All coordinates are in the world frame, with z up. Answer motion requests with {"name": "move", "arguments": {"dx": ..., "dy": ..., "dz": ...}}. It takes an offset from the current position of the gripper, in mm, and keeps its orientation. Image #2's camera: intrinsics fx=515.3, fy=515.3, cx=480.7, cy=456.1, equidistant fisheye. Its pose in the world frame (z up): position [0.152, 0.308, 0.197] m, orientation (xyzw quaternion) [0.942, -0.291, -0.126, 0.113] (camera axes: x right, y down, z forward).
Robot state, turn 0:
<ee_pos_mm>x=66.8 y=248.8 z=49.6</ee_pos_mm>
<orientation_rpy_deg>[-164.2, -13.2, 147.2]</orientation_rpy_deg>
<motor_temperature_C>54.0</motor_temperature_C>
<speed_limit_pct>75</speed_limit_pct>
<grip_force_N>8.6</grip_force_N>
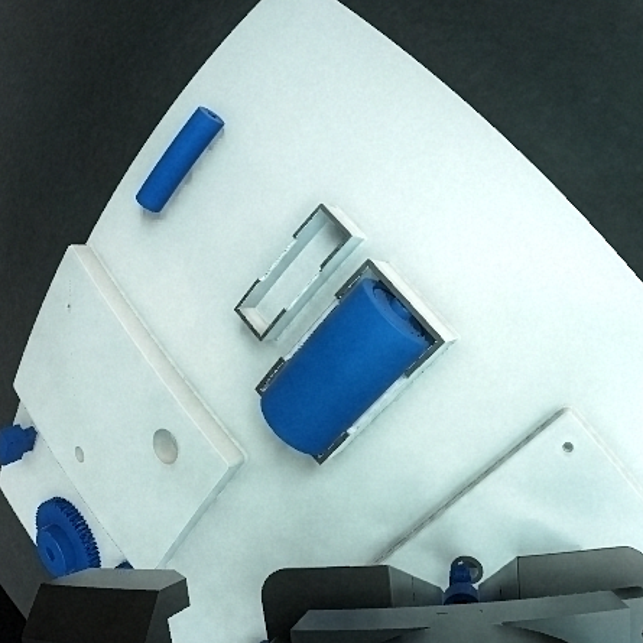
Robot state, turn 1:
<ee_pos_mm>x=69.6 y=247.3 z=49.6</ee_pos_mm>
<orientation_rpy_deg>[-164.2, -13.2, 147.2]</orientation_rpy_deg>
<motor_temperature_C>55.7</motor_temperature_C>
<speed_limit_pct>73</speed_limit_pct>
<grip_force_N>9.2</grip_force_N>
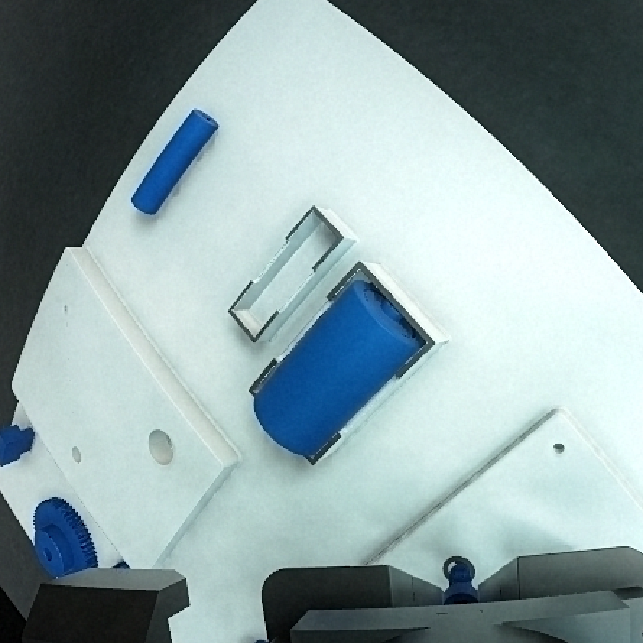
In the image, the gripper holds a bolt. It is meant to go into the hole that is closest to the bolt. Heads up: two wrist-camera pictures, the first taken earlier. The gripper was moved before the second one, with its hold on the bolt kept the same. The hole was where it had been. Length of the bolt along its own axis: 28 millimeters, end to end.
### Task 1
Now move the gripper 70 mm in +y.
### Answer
{"name": "move", "arguments": {"dx": 0.0, "dy": 70.0, "dz": 0.0}}
